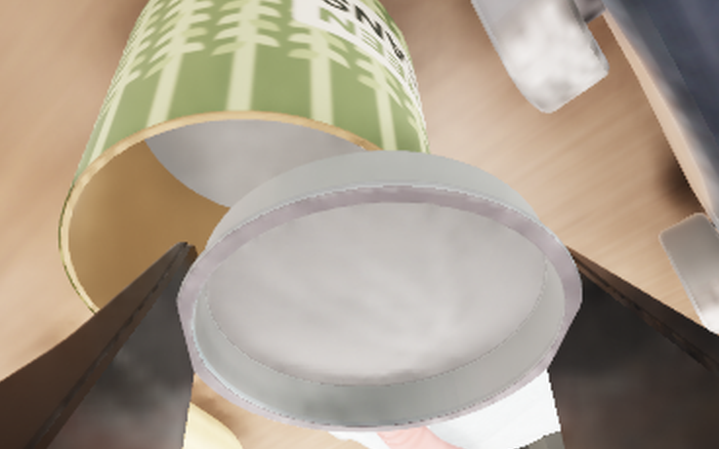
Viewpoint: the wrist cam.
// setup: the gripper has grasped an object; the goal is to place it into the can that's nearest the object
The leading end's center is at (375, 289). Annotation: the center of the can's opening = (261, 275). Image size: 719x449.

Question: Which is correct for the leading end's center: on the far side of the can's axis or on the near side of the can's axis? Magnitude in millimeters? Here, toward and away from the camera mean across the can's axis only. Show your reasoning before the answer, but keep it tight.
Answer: Leading end at (375, 289), can at (261, 275)
Gap along the axis ≈ 1.3 mm
Pushed straight in, it lands at (374, 283)
Its miss has a component of 10.5 px to the far side
Scale that way ≈ 3.9 px/mm
Offset = 10.5 / 3.9 = 2.7 mm
Answer: 2.7 mm to the far side

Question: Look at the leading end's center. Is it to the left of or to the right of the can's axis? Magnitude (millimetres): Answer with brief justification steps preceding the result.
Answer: Leading end at (375, 289), can at (261, 275)
Gap along the axis ≈ 1.3 mm
Pushed straight in, it lands at (374, 283)
Its miss has a component of 112.7 px right
Scale that way ≈ 5.87 px/mm
Offset = 112.7 / 5.87 = 19.2 mm
Answer: 19.2 mm right

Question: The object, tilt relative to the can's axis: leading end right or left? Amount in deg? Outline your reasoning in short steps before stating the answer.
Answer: Leading end at (375, 289)
10 mm back along its center line: (379, 336)
If it were straight, that would be at (380, 336)
The difference has a component of 0.6 px left
At about 6.16 px/mm, that's 0.6 / 6.16 = 0.1 mm
Its rear end leans asin(0.1 / 10) = 1° that way, so its leading end points right
Answer: 1° right

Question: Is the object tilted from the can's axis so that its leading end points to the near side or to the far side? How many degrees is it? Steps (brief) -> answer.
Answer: Leading end at (375, 289)
10 mm back along its center line: (379, 336)
If it were straight, that would be at (380, 336)
The difference has a component of 0.3 px to the far side
At about 3.7 px/mm, that's 0.3 / 3.7 = 0.1 mm
Its rear end leans asin(0.1 / 10) = 1° that way, so its leading end points to the near side
Answer: 1° to the near side
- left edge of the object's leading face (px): (202, 292)
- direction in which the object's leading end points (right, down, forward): [-0.05, -0.78, 0.63]
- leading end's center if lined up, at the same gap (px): (261, 281)
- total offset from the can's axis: 19.4 mm
